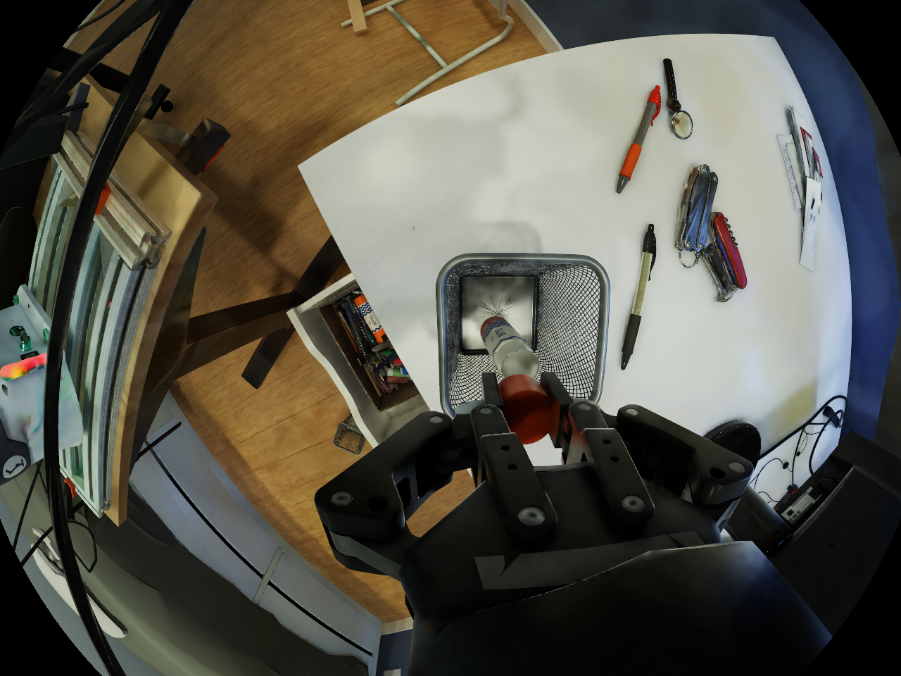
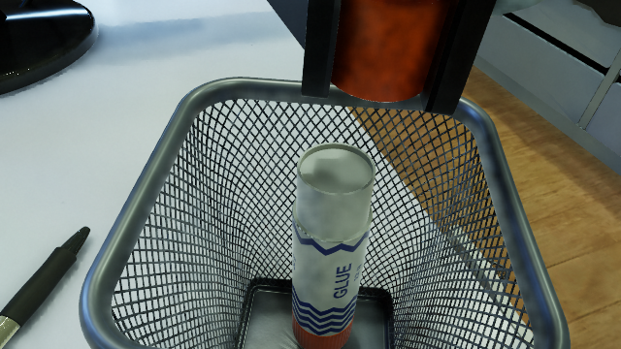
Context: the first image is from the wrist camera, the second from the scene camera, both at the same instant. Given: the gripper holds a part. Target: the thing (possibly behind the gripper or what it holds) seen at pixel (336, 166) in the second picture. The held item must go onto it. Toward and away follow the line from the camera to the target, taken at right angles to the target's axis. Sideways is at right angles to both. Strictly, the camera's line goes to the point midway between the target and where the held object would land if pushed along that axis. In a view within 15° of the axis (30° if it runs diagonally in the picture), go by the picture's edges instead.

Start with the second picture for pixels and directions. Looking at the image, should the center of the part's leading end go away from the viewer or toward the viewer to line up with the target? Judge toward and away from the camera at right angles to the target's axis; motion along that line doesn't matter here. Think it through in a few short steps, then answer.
The second picture: leading end at [375, 71], target at [336, 166]
The first picture: leading end at [517, 399], target at [520, 368]
Let g be the gap along the axis, d the offset away from the second picture's camera, and s the offset to the right in the second picture
s ≈ 7.3 mm
In the second picture it looks 25.7 mm out along the axis: 0.74 g + 0.67 d - 0.03 s = 25.7
In the first picture it looks -9.9 mm across the axis (right is positive): -0.61 d - 0.79 s = -9.9
Solving: g = 28.9 mm, d = 6.8 mm
So: toward
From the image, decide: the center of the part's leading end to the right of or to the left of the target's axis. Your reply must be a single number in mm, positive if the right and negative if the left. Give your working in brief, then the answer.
Leading end at [375, 71], target at [336, 166]
Gap along the axis ≈ 28.9 mm
Pushed straight on, it lands at [362, 155]
Its miss has a component of 24.3 px to the right
Scale that way ≈ 3.32 px/mm
Offset = 24.3 / 3.32 = 7.3 mm
So: +7.3
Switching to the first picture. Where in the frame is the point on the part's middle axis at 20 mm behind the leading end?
[524, 415]
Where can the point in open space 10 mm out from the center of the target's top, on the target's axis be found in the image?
[524, 374]
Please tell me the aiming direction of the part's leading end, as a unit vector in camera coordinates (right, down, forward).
[0.03, -0.20, 0.98]
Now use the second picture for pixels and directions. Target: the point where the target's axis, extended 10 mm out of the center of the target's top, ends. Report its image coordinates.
[338, 140]
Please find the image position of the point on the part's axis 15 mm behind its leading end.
[386, 16]
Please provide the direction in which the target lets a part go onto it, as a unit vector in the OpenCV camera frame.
[-0.03, 0.72, 0.69]
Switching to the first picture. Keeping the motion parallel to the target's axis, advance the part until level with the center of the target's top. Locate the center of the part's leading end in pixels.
[507, 379]
